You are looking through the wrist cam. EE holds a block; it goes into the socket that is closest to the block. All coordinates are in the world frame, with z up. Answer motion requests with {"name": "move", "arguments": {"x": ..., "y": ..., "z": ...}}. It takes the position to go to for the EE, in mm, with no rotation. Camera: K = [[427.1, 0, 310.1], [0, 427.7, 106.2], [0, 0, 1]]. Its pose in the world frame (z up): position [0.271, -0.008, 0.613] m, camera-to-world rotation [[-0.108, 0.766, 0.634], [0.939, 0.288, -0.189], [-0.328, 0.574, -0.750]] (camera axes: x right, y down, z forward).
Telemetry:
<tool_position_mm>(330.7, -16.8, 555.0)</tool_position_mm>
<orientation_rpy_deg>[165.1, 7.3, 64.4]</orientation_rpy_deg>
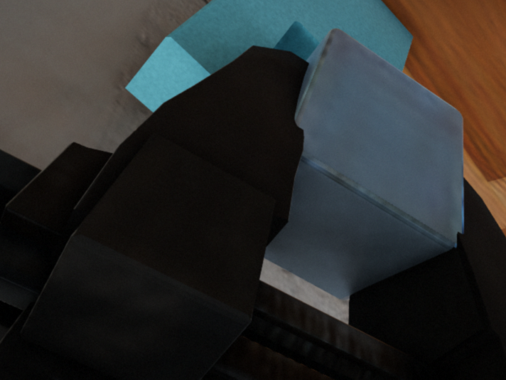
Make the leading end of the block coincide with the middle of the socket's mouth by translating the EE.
{"name": "move", "arguments": {"x": 329.8, "y": -25.4, "z": 518.7}}
